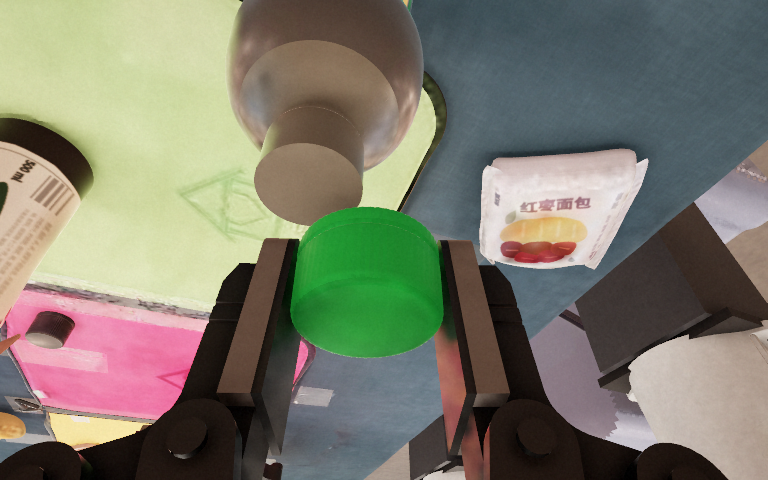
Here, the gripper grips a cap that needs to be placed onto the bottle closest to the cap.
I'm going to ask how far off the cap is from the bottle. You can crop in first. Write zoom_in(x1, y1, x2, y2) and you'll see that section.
zoom_in(230, 30, 640, 440)
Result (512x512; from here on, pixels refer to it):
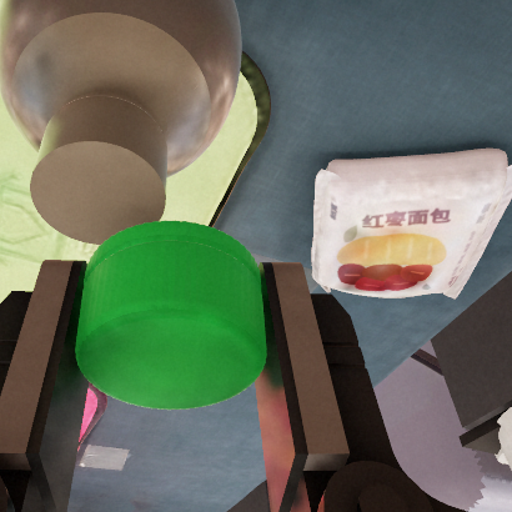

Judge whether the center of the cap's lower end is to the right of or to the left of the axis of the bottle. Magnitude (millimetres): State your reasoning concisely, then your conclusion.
Leading end at [173, 281], bottle at [98, 198]
Gap along the axis ≈ 16.9 mm
Pushed straight on, it lands at [174, 216]
Its miss has a component of 77.3 px to the right
Scale that way ≈ 5.19 px/mm
Offset = 77.3 / 5.19 = 14.9 mm
=> Right, 14.9 mm

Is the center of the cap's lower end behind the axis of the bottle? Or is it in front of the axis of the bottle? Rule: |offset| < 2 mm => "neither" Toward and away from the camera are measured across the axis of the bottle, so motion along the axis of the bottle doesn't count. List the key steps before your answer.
Leading end at [173, 281], bottle at [98, 198]
Gap along the axis ≈ 16.9 mm
Pushed straight on, it lands at [174, 216]
Its miss has a component of 11.3 px away from the viewer
Scale that way ≈ 3.87 px/mm
Offset = 11.3 / 3.87 = 2.9 mm
=> Behind

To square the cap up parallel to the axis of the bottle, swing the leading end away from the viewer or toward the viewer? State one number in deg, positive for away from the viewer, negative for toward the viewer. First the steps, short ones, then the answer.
If it were straight, the cap would be seen about 49° from end-on
It's seen about 49° from end-on
Its rear end leans 49 - 49 = 0°
=> 0
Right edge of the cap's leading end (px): [258, 289]
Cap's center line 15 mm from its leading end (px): [171, 353]
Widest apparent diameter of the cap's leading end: 175 px
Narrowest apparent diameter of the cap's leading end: 114 px
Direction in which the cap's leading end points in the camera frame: [0.00, -0.73, 0.68]
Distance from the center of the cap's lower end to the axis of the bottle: 15.2 mm
